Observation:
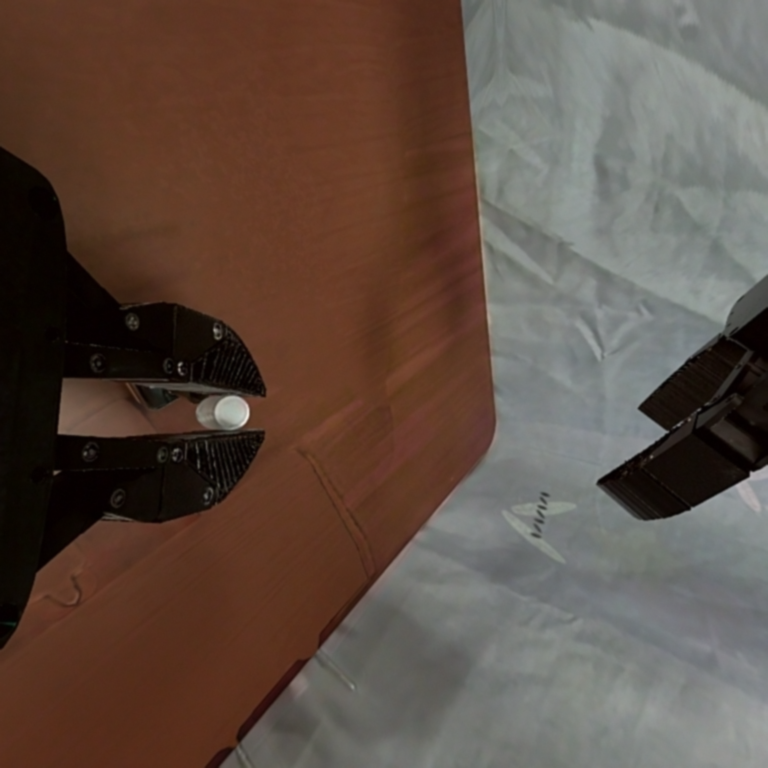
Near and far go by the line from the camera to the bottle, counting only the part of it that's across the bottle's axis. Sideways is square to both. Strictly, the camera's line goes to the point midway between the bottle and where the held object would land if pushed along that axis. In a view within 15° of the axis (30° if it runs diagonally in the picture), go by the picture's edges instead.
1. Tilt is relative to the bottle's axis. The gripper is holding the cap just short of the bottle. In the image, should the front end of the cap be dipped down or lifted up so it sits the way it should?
up
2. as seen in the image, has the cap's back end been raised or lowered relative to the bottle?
it's been raised.
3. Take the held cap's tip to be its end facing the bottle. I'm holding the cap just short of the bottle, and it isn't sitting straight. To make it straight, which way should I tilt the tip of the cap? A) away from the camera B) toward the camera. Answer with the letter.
B
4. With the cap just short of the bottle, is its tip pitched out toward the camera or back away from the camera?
Back away from the camera
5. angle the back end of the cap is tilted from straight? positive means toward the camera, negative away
+16°
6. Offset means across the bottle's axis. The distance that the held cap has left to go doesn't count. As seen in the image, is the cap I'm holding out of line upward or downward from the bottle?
downward
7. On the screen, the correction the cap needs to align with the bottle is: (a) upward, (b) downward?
(a) upward
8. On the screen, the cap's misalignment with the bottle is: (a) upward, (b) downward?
(b) downward
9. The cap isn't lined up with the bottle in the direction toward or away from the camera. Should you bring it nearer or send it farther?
Nearer
